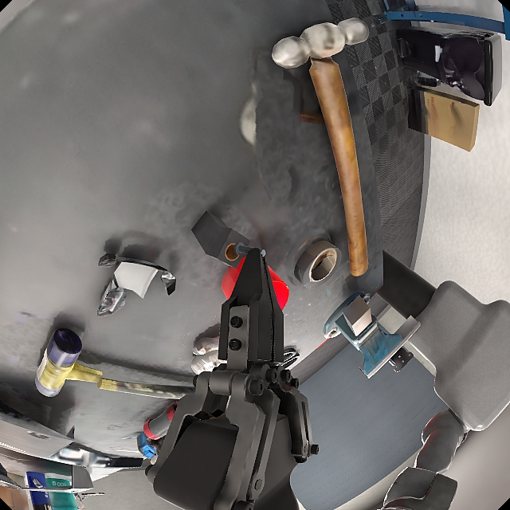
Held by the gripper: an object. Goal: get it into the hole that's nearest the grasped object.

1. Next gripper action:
Swing the object's rear end 3° down in the image and 11° toward the camera, pivoting on its leading end. Shift the object 0.0031 m down in the image and 0.0036 m away from the camera. Then guide it straight in.
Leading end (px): (235, 247)
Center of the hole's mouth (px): (232, 252)
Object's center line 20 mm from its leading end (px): (259, 252)
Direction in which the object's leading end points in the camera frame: [-0.71, -0.15, 0.69]
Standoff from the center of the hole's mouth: 0.0085 m
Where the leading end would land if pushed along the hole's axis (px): (229, 246)
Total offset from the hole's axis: 0.0047 m
